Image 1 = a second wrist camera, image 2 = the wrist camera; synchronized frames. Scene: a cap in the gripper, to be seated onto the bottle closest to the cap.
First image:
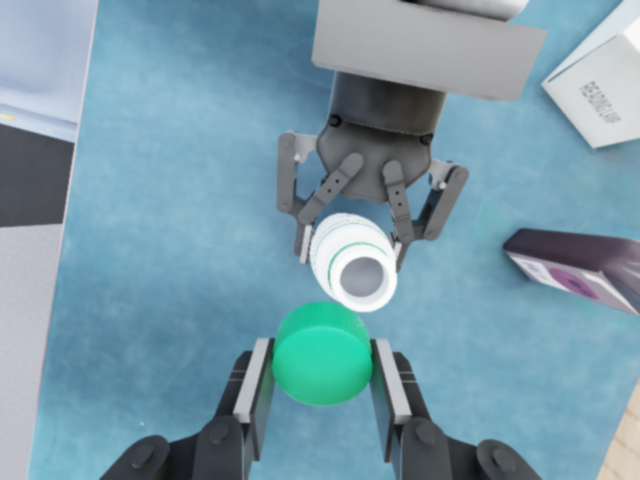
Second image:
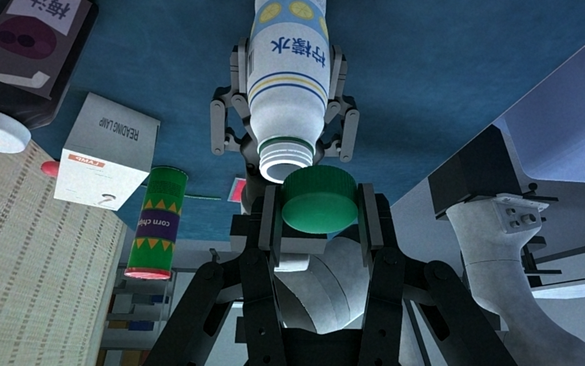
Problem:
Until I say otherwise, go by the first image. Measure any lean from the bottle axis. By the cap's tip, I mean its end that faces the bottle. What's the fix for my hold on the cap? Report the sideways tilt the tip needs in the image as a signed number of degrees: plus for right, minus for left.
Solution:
-3°
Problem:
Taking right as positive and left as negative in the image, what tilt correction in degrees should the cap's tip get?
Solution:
-3°
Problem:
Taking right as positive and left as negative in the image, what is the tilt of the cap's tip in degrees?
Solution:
3°
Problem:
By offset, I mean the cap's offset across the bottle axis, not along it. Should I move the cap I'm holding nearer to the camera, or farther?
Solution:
I should move it nearer.
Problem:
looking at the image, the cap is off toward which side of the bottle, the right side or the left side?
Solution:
the left side
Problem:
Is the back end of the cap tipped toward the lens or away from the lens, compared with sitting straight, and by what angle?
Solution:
Away from the lens, 13°
